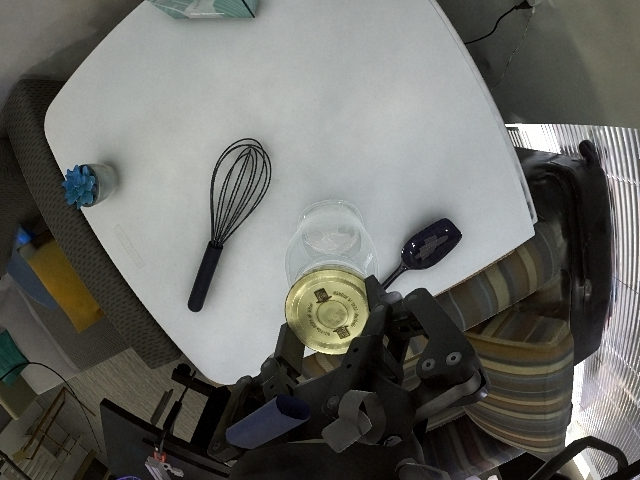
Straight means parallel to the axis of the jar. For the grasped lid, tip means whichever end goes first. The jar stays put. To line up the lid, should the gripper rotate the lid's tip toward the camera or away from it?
Rotate the tip 5.9° toward the camera.
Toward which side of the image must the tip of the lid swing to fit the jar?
Left
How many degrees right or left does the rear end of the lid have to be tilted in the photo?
6.9° right.
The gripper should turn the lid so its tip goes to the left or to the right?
So the tip goes to the left.
